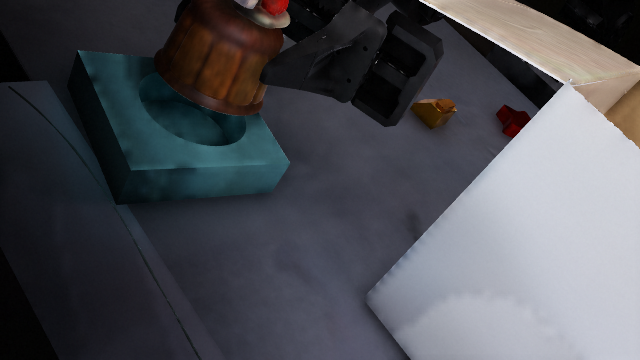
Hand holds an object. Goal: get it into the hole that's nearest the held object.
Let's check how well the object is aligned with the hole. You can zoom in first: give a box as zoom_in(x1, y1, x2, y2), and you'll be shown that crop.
zoom_in(80, 0, 310, 230)
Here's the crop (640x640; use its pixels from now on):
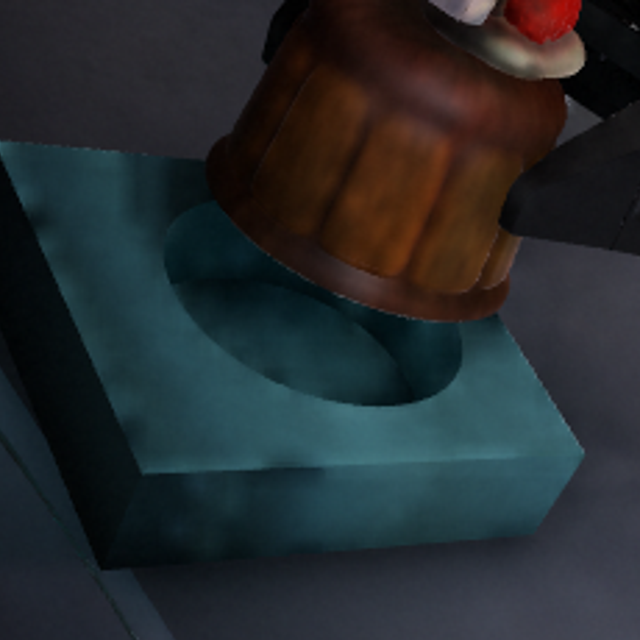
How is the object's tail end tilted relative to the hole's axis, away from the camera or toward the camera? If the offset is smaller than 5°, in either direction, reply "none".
away
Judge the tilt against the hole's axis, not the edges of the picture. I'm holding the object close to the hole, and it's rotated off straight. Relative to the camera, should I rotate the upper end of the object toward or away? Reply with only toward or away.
toward
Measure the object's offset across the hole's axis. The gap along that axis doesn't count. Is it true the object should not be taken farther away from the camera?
No
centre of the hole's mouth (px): x=318, y=298
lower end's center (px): x=357, y=233
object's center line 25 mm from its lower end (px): x=407, y=127
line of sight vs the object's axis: 66°
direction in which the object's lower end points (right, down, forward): [-0.47, 0.75, 0.46]
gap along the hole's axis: 22.1 mm
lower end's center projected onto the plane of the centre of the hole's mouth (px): x=319, y=313
